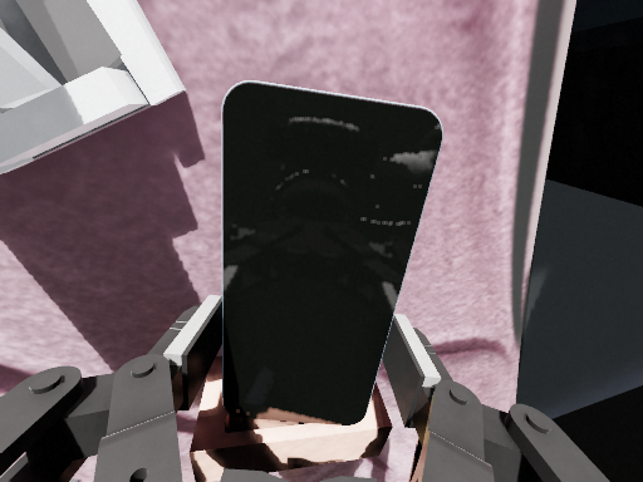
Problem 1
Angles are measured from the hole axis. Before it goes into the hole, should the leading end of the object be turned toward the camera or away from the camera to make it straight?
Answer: away
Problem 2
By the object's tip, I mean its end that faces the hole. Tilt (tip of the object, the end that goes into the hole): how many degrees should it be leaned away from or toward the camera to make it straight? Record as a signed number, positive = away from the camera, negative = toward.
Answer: 7°
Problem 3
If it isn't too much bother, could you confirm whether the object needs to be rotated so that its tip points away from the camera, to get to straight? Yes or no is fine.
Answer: Yes
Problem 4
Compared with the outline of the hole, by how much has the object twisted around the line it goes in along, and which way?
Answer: Clockwise, 10°.
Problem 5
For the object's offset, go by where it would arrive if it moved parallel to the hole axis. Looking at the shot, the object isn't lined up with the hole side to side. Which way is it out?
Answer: Left
